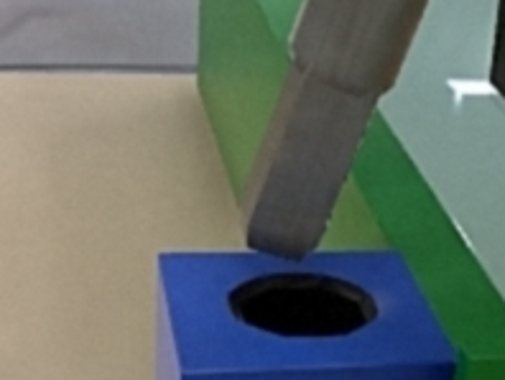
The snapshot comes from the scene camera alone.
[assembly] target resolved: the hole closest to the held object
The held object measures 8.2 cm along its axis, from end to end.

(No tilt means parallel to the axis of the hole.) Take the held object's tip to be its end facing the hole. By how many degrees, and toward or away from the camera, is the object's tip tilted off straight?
3 degrees, toward the camera.
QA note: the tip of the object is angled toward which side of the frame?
Left
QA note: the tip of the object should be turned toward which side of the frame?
Right
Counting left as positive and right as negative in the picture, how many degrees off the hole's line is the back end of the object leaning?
-17°
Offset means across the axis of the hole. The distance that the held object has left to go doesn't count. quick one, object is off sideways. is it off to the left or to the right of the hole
to the left
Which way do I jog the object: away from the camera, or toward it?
toward
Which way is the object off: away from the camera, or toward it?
away
